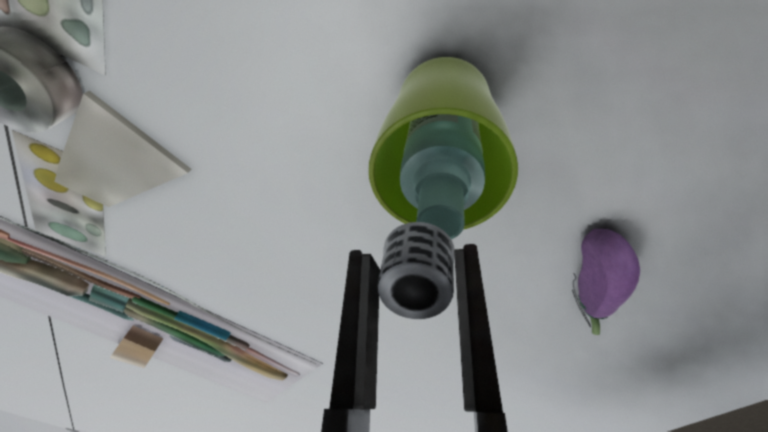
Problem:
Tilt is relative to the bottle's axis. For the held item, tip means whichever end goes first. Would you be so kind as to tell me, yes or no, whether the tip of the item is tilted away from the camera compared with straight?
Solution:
Yes
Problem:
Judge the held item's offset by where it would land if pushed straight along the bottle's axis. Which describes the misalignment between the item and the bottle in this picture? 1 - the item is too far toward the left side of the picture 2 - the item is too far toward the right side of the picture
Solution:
1
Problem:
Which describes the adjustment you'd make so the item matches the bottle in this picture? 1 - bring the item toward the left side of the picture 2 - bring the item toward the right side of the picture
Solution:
2
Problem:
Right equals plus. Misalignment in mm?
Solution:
-8 mm
